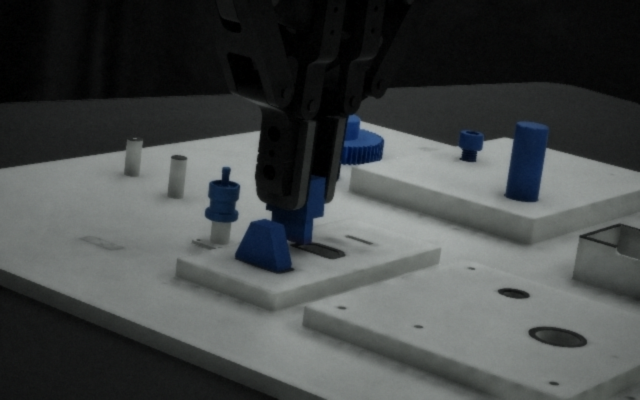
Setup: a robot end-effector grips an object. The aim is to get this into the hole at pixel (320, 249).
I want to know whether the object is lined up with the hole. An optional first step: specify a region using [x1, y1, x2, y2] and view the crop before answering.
[220, 150, 380, 310]
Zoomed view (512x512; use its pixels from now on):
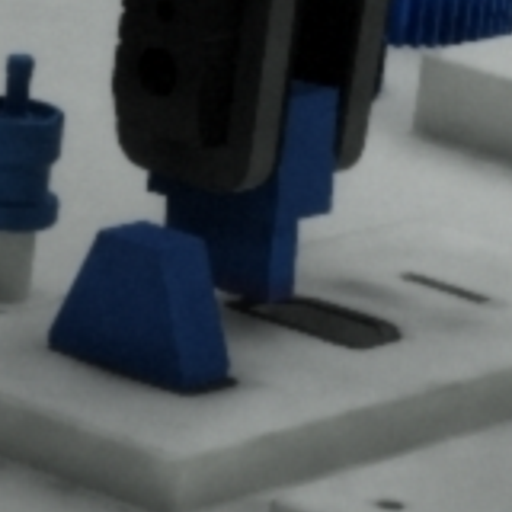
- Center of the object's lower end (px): (232, 285)
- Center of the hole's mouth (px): (320, 319)
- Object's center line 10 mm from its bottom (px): (238, 210)
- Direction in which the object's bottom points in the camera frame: [-0.08, 0.98, 0.20]
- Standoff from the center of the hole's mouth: 3.1 mm
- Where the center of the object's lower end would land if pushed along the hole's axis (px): (229, 308)

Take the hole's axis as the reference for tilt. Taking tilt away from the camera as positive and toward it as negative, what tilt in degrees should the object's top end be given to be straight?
-3°

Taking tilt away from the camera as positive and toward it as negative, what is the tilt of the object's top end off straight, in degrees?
+3°

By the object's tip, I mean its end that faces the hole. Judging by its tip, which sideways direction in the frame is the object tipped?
Right

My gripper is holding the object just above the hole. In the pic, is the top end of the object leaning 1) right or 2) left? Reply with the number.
2

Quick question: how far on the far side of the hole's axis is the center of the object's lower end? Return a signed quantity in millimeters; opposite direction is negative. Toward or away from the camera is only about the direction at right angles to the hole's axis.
-0.4

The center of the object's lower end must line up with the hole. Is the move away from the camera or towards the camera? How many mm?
0.4 mm away
